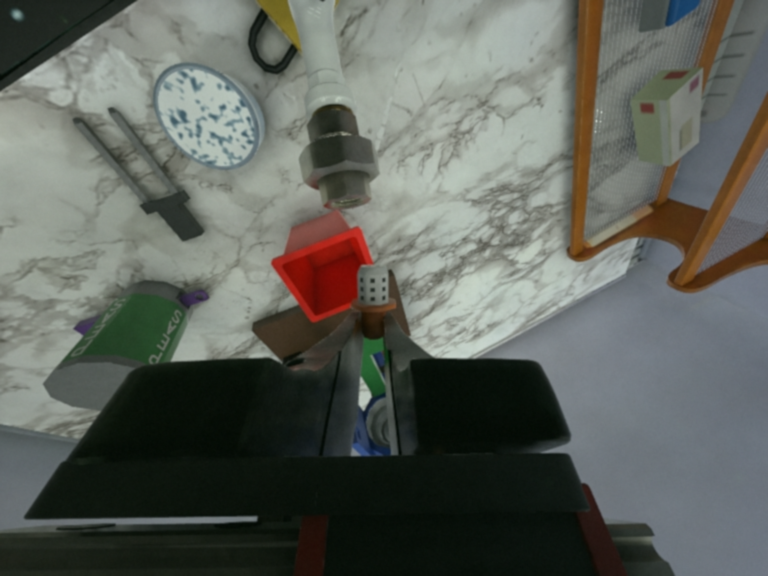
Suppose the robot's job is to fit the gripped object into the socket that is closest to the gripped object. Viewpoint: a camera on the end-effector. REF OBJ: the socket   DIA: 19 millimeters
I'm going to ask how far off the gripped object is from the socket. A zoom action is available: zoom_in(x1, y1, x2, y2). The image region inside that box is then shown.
zoom_in(220, 160, 470, 410)
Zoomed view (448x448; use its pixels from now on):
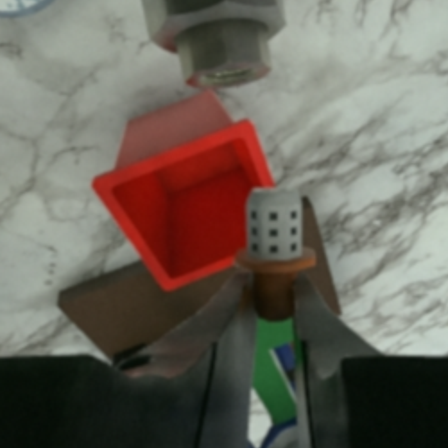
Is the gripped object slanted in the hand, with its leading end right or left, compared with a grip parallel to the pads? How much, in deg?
right, 0.9°
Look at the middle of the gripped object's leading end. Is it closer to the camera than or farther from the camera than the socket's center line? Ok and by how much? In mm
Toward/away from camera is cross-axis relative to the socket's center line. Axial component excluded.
Hard to tell from this view: somewhere between 10.0 mm closer and 0.0 mm. A closer look or another angle would help.
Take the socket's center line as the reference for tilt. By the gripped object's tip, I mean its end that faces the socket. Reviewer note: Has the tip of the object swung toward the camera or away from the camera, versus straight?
The tip has swung 5.5° toward the camera.
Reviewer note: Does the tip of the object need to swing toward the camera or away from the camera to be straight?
The tip needs to swing 5.5° away from the camera.
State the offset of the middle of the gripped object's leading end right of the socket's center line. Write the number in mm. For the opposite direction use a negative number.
7.3
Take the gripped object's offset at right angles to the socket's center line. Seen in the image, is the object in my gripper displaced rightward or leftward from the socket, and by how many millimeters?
Rightward, 7.3 mm
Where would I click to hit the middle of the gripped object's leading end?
(274, 189)
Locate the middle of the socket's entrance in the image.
(229, 78)
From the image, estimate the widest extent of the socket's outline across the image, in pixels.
61 px
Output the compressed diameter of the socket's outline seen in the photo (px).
15 px
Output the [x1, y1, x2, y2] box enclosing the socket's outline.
[198, 69, 259, 87]
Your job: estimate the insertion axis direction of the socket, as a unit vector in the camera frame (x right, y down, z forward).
[-0.18, -0.98, -0.11]
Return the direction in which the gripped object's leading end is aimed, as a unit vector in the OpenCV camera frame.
[0.00, -0.98, -0.20]
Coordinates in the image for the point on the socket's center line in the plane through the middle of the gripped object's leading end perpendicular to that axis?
(251, 193)
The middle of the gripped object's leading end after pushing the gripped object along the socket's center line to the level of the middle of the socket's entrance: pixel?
(252, 71)
